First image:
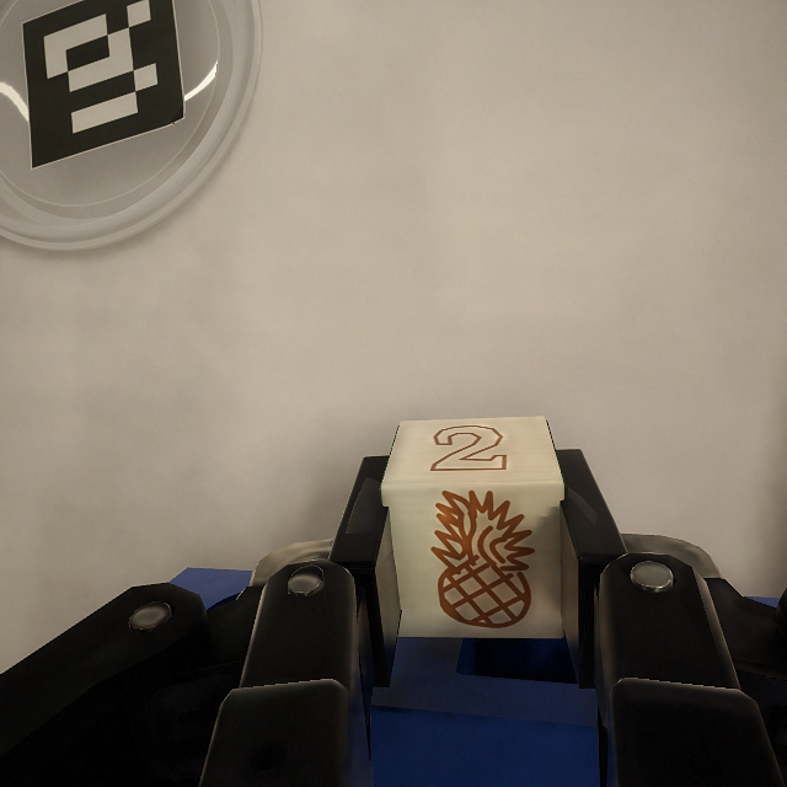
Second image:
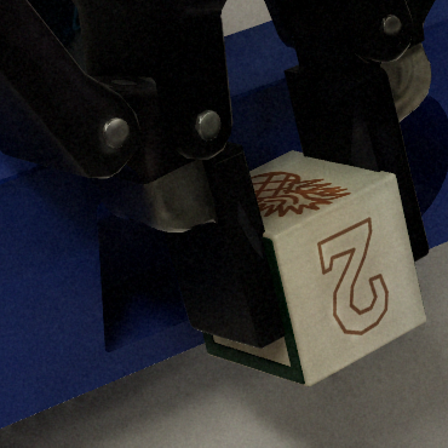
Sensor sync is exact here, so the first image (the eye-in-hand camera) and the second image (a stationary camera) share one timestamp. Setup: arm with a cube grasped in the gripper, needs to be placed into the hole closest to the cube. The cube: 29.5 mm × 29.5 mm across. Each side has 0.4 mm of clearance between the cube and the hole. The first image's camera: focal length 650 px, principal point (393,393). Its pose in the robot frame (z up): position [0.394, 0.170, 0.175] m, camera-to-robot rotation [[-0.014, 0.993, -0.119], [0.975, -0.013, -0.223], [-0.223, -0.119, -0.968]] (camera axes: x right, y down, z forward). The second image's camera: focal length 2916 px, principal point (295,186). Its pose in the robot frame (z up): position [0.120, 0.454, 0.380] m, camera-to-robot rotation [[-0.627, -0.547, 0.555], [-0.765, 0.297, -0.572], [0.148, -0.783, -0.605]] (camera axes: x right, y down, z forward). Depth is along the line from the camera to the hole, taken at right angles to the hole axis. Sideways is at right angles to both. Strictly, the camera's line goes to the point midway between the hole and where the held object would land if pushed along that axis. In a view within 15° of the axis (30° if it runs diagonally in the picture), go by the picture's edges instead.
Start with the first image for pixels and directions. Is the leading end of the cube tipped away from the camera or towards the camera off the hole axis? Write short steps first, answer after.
If it were straight, the cube would be seen about 65° from end-on
It's seen about 55° from end-on
Its back end leans 65 - 55 = 10° towards the camera, so its leading end points away from the camera
Answer: away

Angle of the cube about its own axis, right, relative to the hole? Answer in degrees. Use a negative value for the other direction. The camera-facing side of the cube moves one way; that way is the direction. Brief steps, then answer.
Across its leading end, its midline runs from (402,587) to (556,587)
Matched to the hole, that would run from (403,583) to (556,592)
So it's rolled about 5° right
Answer: 5

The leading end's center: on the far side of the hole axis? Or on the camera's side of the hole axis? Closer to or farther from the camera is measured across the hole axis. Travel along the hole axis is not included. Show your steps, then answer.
The first image: leading end at (477,587), hole at (545,635)
The second image: leading end at (249,251), hole at (167,254)
Let g be the gap along the axis, d the offset away from the first image's camera, and s the offset to the right in the first image
s ≈ -12.5 mm
In the first image it looks 7.8 mm out along the axis: 0.88 g + 0.48 d + 0.03 s = 7.8
In the second image it looks -7.6 mm across the axis (down is positive): 0.72 d + 0.69 s = -7.6
Solving: g = 8.5 mm, d = 1.4 mm
Answer: far side

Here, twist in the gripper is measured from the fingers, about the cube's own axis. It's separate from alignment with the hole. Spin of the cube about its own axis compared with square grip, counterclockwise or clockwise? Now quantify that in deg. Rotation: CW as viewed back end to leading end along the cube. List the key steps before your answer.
Across its leading end, its midline runs from (402,587) to (556,587)
Square in the fingers, that would run from (401,588) to (556,586)
So it's rolled about 1° clockwise
Answer: 1° clockwise
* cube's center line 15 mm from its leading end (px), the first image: (474,518)
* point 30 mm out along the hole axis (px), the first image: (543,481)
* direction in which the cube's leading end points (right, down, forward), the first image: [0.08, 0.95, 0.31]
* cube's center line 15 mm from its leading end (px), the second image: (301,265)
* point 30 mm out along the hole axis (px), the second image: (272,311)
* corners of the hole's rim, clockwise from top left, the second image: (96,204), (229,154), (234,300), (105,354)
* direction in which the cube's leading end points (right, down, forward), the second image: [-0.63, -0.15, 0.76]
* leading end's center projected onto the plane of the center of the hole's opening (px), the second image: (220,236)
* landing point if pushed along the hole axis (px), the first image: (479,628)
